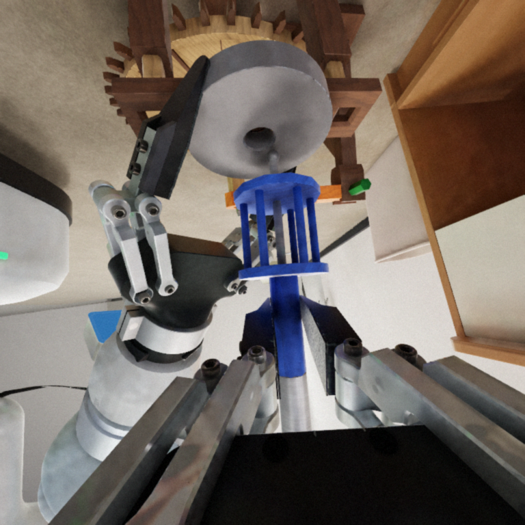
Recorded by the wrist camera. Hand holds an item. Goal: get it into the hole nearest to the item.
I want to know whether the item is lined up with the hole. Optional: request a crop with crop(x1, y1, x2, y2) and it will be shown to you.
crop(220, 120, 320, 220)
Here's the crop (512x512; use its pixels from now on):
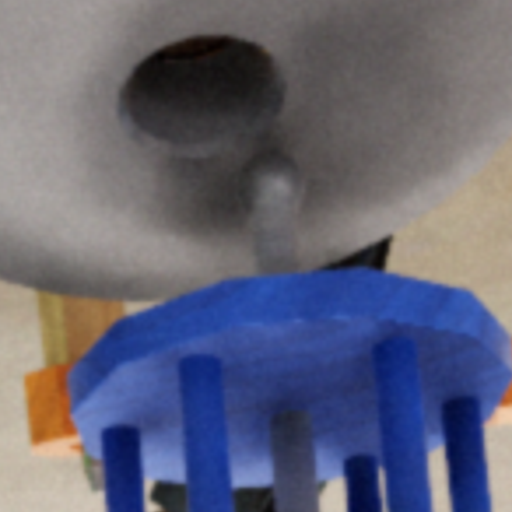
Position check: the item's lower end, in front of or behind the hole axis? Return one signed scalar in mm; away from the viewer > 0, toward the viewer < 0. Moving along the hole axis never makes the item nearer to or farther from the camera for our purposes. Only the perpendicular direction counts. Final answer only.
10
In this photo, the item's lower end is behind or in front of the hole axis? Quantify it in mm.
behind, 10 mm
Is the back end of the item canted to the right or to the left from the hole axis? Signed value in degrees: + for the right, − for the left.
-4.2
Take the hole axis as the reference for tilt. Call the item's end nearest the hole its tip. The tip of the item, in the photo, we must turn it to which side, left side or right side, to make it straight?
left
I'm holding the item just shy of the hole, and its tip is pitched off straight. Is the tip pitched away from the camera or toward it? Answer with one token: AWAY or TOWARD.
TOWARD
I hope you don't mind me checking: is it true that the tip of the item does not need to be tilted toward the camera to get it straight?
Yes
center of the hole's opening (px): [202, 100]
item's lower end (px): [267, 155]
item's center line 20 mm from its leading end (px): [281, 318]
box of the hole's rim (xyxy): [124, 40, 281, 153]
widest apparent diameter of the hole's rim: 160 px
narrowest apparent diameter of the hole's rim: 111 px
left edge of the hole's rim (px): [124, 117]
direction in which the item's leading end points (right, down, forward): [-0.08, -0.99, 0.11]
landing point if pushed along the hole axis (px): [266, 150]
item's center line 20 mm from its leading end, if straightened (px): [293, 310]
